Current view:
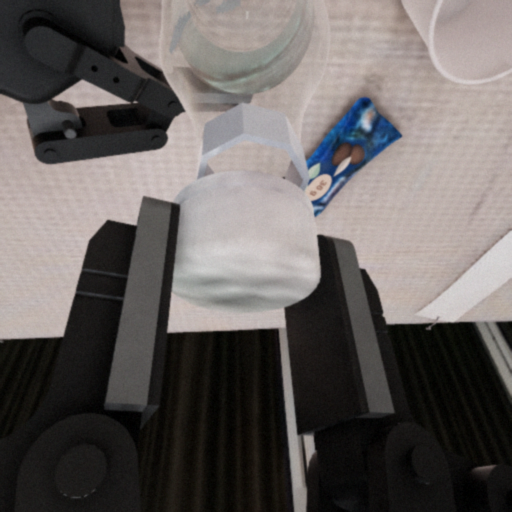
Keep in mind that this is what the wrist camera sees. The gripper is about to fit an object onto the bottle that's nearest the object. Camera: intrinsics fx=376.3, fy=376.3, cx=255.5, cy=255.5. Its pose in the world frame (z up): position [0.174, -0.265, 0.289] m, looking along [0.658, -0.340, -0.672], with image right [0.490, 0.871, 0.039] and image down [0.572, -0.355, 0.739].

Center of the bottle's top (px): [251, 186]
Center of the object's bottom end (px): [242, 218]
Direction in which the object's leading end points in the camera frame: [-0.01, -0.87, 0.49]
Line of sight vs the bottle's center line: 37°
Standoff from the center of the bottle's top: 6.0 mm
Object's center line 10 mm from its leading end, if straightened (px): [243, 251]
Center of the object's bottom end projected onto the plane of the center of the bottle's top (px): [242, 200]
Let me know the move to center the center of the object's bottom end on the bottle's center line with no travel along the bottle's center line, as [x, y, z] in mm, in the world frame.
[-2.6, 3.9, 0.0]
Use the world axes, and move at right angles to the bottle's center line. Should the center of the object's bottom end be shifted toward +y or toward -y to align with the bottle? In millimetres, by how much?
3.9 mm +y
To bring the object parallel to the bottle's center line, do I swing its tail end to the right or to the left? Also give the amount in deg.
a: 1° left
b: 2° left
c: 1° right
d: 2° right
d
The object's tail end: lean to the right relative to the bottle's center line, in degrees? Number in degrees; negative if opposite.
-2
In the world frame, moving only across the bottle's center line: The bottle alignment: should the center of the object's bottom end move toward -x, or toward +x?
-x
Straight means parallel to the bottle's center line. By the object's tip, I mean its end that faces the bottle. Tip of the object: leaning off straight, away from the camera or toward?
Toward
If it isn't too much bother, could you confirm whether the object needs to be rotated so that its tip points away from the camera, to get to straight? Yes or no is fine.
Yes
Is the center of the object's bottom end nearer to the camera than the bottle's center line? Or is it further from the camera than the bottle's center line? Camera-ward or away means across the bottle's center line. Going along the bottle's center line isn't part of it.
Further
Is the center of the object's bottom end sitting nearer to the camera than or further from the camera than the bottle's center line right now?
Further
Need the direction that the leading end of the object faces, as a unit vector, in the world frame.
[-0.18, 0.13, -0.97]
